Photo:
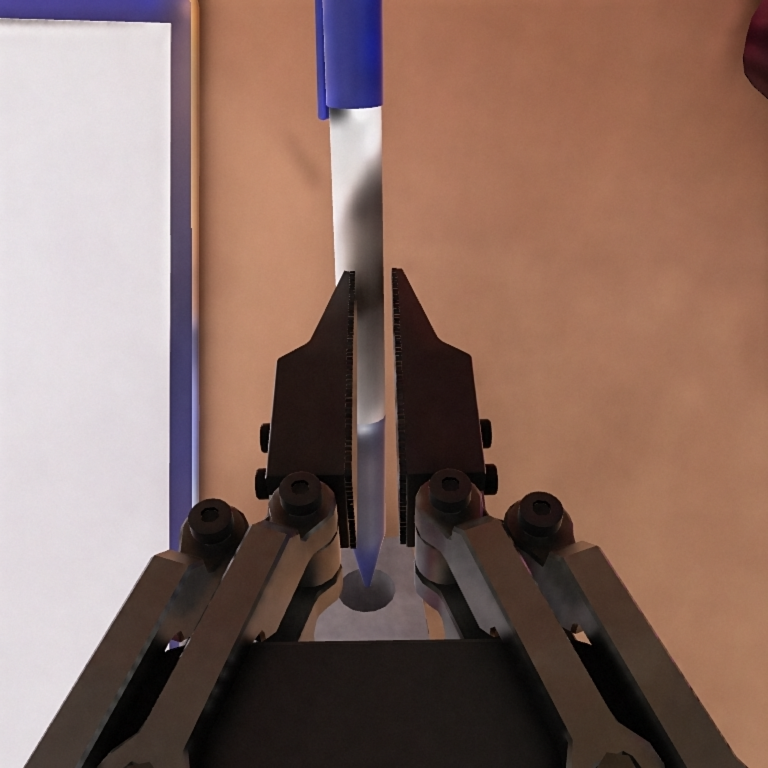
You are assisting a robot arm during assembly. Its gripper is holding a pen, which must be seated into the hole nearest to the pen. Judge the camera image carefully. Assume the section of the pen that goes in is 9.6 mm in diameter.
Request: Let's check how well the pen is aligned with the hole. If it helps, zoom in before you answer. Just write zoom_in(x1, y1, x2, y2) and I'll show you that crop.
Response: zoom_in(280, 450, 490, 660)
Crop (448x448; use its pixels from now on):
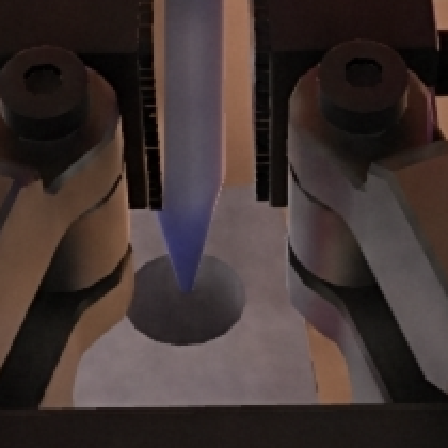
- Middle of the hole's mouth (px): (184, 297)
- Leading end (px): (186, 288)
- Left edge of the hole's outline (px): (122, 300)
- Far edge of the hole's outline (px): (183, 251)
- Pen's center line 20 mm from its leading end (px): (182, 143)
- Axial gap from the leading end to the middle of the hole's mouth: 1.5 mm
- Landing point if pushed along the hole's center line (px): (187, 297)
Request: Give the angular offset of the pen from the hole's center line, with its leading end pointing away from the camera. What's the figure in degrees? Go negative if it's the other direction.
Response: -9
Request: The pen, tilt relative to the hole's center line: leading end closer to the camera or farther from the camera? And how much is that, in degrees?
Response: 9° closer
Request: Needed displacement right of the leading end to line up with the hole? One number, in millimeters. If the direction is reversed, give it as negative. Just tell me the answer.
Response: -0.3
